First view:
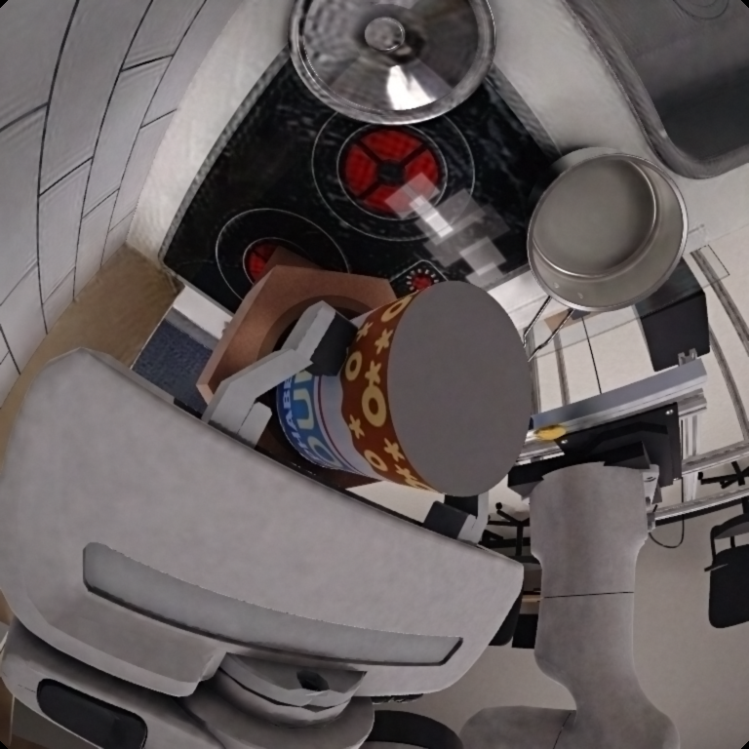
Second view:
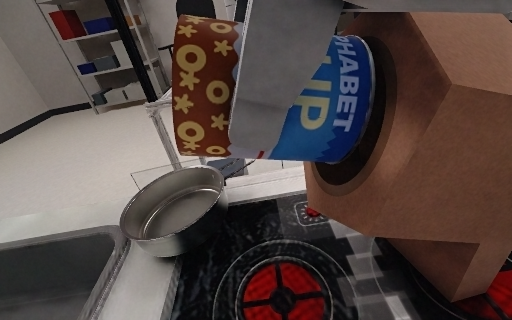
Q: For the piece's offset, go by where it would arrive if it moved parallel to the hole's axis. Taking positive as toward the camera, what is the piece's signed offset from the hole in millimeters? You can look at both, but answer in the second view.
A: -2.5 mm
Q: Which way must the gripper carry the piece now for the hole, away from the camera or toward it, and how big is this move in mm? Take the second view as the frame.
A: Toward the camera, 2.5 mm.
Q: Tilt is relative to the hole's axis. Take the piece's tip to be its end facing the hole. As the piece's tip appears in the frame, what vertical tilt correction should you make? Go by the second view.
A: Tip tilted down
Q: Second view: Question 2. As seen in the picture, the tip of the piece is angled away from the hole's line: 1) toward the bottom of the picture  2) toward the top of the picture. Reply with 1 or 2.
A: 2
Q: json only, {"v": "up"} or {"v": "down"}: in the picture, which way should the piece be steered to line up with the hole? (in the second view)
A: {"v": "down"}
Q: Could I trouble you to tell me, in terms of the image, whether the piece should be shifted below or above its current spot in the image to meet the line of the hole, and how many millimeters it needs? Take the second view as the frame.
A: Below, 8.3 mm
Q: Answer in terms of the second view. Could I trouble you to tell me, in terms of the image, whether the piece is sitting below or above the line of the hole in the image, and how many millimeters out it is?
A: Above, 8.3 mm
